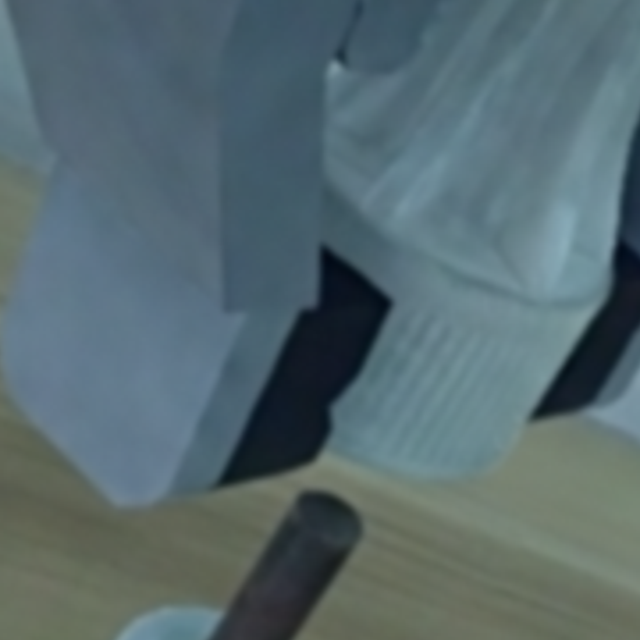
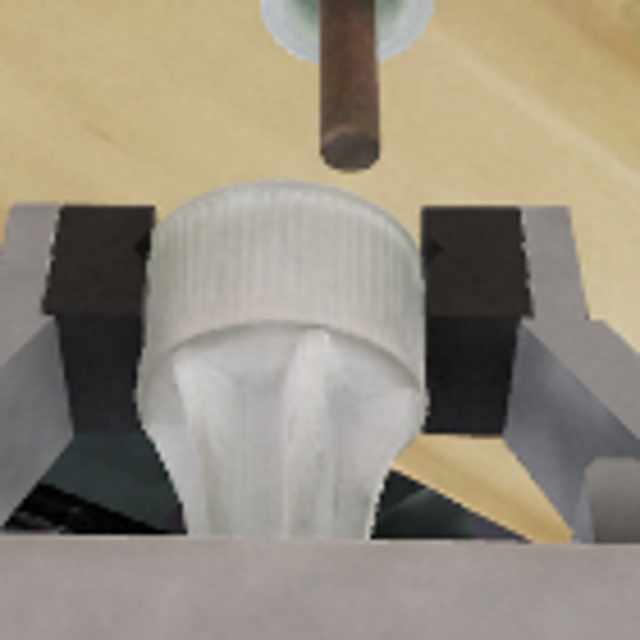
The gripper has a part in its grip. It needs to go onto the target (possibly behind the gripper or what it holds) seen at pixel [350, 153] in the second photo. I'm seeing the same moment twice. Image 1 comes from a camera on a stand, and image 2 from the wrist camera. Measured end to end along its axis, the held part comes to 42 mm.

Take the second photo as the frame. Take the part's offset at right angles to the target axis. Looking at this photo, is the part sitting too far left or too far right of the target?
It's sitting too far left.
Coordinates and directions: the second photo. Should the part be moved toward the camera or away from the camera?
away from the camera
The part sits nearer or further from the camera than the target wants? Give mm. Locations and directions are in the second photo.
Nearer, 1.9 mm.
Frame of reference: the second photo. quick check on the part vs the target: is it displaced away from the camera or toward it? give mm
toward the camera, 1.9 mm
